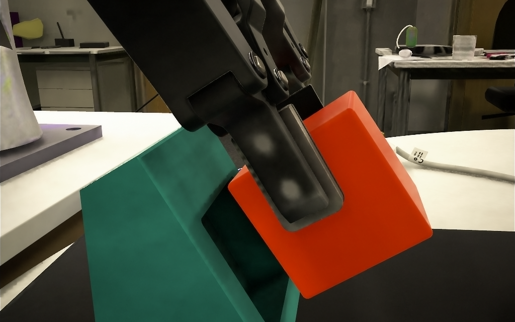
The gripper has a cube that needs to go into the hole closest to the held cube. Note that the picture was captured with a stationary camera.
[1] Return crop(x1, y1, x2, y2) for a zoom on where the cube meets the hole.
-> crop(160, 2, 480, 322)
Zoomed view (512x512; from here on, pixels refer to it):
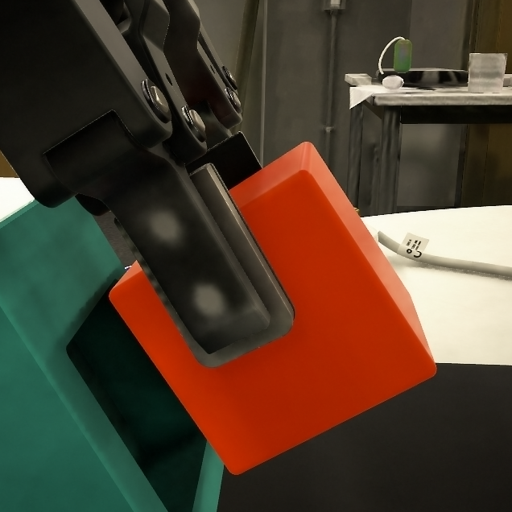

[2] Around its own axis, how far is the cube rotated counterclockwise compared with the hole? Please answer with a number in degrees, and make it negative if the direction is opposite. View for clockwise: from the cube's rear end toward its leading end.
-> -2

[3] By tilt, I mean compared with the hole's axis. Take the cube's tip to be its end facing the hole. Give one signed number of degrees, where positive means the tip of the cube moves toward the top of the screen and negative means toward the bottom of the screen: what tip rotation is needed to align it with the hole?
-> 3

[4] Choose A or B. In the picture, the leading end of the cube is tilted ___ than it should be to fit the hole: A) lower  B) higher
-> A

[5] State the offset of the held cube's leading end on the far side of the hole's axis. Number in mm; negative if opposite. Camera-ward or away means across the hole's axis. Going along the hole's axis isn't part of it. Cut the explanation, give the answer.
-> 3

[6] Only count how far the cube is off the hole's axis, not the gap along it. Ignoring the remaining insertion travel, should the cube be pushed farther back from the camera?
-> No.

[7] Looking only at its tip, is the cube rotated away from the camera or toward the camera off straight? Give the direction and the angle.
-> Away from the camera, 2°
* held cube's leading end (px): (187, 347)
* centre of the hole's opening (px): (147, 394)
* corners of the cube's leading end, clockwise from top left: (151, 240), (251, 386), (232, 480), (103, 295)
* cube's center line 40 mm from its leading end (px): (329, 264)
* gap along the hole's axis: 14 mm
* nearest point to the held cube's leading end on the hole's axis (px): (194, 371)
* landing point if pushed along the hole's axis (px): (141, 370)
